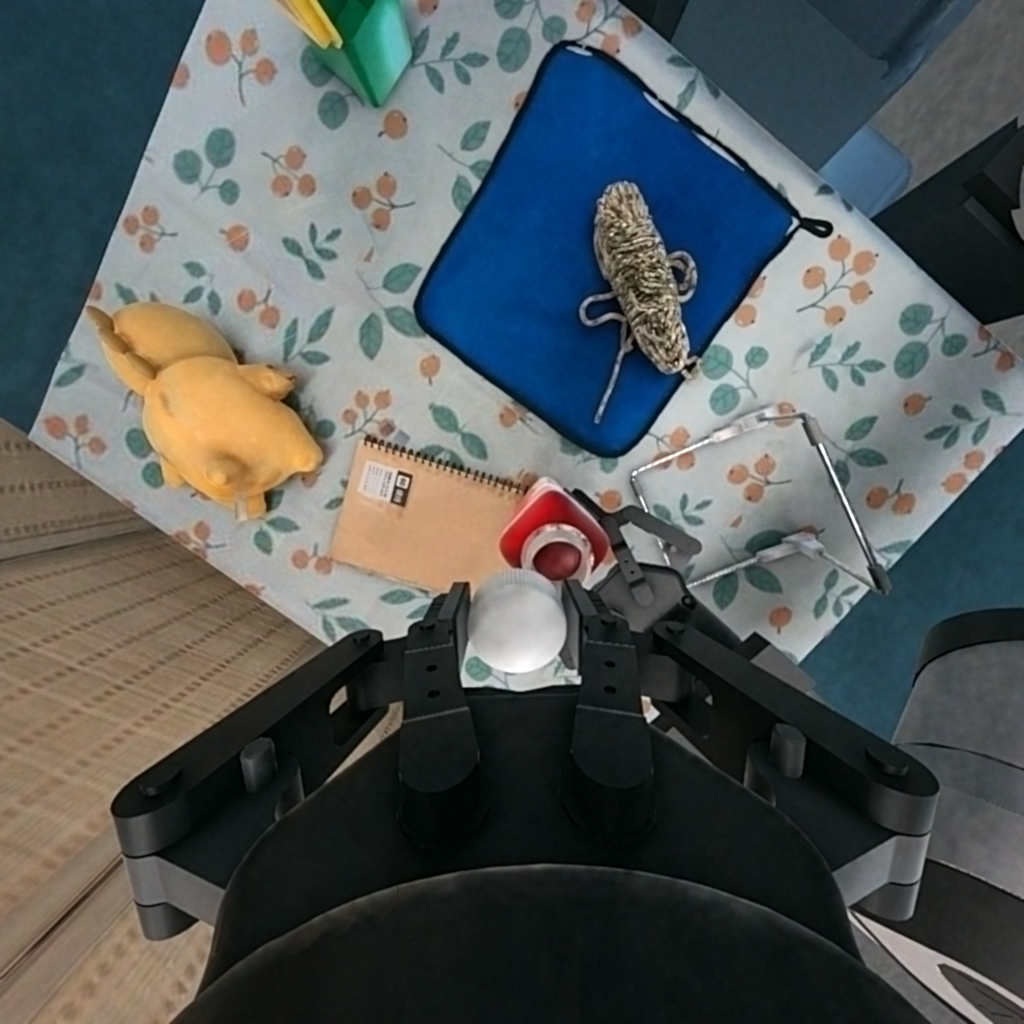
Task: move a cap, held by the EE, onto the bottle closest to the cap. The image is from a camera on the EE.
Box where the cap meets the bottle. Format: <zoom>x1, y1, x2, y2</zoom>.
<zoom>440, 470, 650, 680</zoom>
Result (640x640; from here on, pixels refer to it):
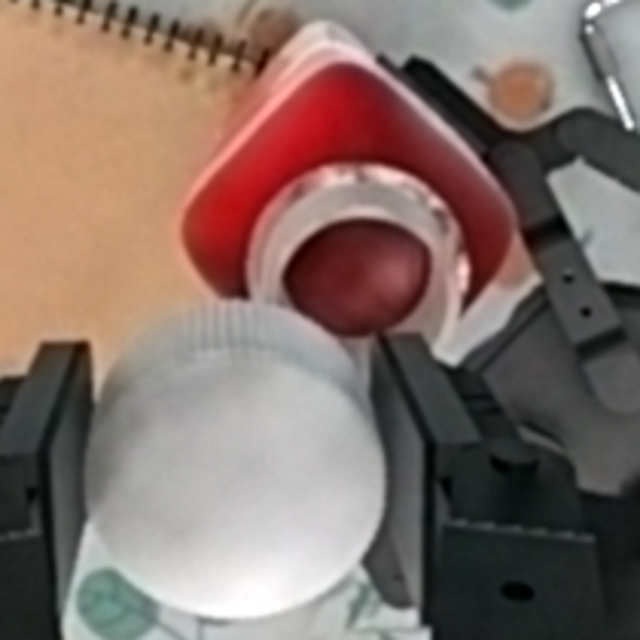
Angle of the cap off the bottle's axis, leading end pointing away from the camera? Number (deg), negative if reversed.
-5.3
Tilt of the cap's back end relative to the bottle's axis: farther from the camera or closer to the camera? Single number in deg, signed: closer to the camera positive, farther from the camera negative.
-5.3
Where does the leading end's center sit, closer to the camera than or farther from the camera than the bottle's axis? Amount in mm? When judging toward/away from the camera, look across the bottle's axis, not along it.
Farther, 8.8 mm
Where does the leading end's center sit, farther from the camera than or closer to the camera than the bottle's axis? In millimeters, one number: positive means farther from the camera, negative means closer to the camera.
8.8
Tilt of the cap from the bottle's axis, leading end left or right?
Left
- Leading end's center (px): [232, 428]
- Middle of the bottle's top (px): [362, 300]
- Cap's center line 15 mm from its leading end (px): [234, 486]
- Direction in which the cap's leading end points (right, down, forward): [0.00, -0.25, 0.97]
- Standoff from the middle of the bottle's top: 29.1 mm
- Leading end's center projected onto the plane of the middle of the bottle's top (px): [240, 355]
